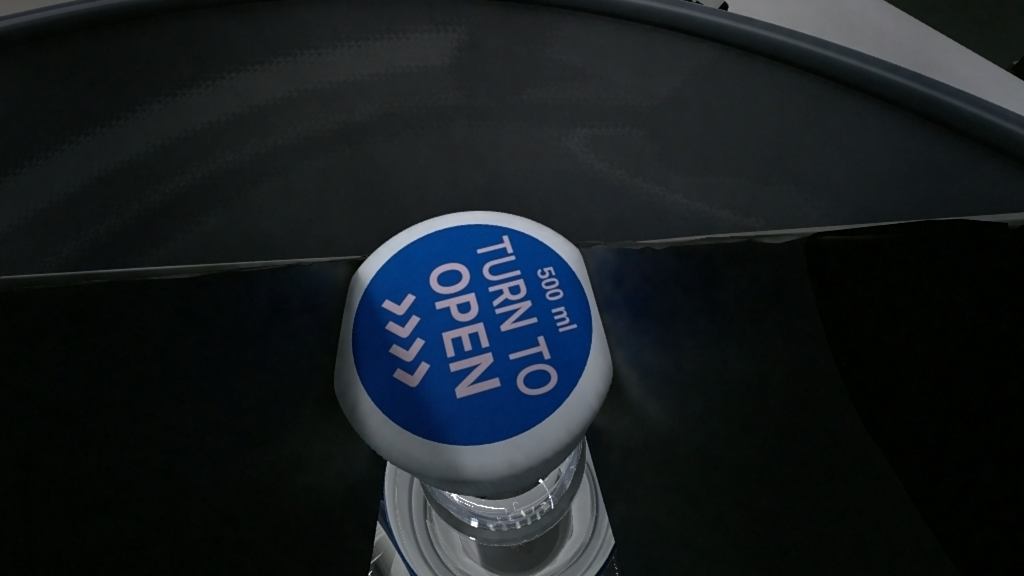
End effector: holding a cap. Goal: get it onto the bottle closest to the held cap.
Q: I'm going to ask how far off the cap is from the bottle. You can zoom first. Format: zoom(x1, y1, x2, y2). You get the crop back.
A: zoom(260, 136, 700, 576)
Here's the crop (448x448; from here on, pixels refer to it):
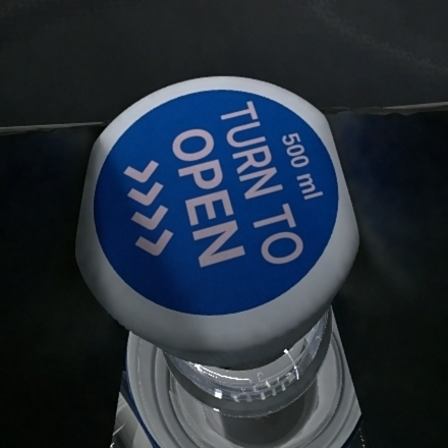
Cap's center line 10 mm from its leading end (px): (221, 210)
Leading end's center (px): (227, 238)
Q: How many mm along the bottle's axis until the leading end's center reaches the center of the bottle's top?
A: Unclear from nearly end-on: about 8 to 19 mm. A look from the side would settle it.
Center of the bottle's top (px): (240, 289)
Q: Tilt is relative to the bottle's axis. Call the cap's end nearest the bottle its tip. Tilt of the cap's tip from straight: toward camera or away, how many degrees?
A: Away, 3°
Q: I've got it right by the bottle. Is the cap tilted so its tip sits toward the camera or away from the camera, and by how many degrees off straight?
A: Tip away from the camera, 3°
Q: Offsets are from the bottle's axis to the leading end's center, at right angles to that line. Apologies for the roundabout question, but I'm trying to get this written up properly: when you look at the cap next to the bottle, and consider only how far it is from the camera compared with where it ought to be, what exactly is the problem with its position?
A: It's too far from the camera
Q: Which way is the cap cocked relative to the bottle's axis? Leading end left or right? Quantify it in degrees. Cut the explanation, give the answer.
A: 0°
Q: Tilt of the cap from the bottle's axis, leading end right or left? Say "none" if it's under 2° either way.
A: none
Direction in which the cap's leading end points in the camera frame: [0.01, 0.48, 0.88]
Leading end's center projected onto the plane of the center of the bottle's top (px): (232, 261)
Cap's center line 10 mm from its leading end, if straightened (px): (220, 207)
